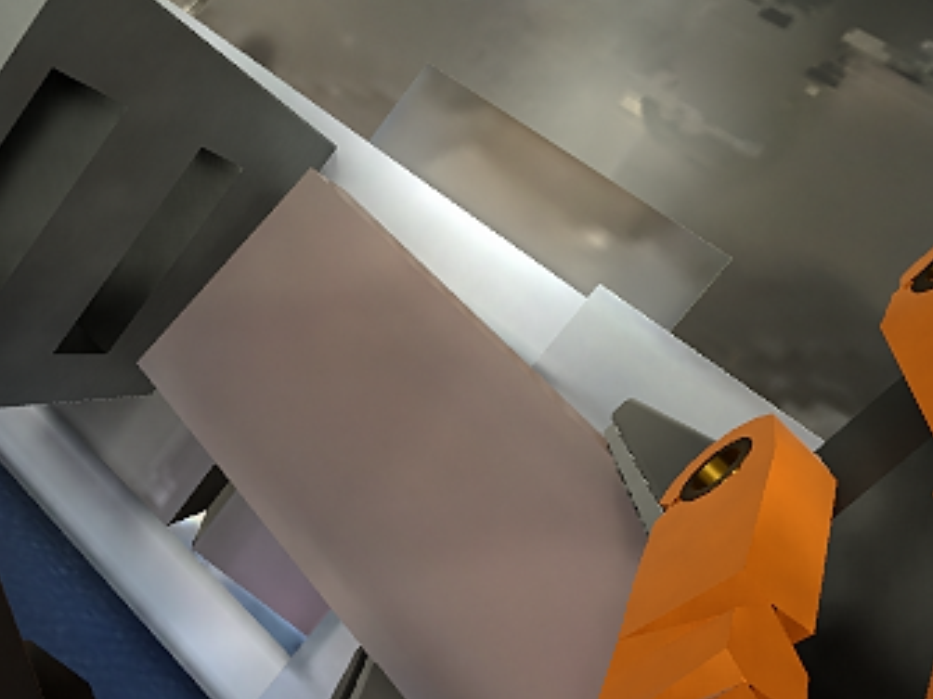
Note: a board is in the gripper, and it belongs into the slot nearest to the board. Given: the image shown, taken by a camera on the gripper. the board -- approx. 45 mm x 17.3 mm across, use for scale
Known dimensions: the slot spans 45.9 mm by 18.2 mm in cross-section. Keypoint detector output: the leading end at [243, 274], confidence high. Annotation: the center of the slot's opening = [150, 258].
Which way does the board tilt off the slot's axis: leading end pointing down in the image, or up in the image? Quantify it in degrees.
6° up

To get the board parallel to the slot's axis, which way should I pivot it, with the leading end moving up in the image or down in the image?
Down

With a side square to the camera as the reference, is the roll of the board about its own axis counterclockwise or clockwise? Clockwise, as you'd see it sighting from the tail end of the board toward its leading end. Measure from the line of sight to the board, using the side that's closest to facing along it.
Counterclockwise

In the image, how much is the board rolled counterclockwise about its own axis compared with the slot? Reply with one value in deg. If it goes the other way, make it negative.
0

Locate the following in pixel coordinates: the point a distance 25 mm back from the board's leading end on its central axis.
[337, 377]

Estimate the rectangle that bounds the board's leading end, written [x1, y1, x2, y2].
[136, 167, 345, 365]

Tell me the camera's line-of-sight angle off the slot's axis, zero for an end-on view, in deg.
64

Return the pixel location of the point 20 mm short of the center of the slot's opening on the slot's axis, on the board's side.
[226, 326]

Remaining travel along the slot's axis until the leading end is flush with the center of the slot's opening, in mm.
16.4 mm

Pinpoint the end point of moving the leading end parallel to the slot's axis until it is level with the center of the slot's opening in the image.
[180, 220]

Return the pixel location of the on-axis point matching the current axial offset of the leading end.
[212, 314]

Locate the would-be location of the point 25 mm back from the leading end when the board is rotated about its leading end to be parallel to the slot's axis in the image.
[349, 366]

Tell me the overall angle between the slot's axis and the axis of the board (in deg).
7
